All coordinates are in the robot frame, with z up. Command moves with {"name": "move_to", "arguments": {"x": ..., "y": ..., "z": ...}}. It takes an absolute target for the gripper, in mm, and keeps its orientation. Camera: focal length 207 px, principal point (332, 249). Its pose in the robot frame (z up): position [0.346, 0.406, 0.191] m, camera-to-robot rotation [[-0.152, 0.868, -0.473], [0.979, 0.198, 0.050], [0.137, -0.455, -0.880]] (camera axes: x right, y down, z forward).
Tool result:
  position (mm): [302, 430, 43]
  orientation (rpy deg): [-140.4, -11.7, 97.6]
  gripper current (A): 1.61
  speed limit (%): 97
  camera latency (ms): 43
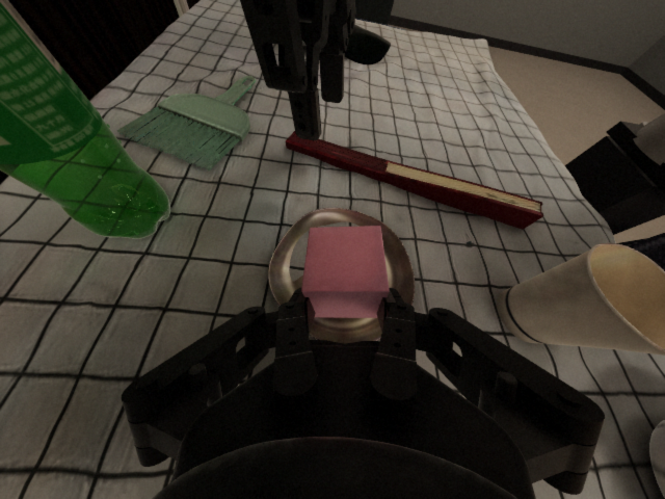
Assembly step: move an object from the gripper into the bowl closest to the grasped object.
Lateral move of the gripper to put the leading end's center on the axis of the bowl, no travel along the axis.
{"name": "move_to", "arguments": {"x": 277, "y": 427, "z": 43}}
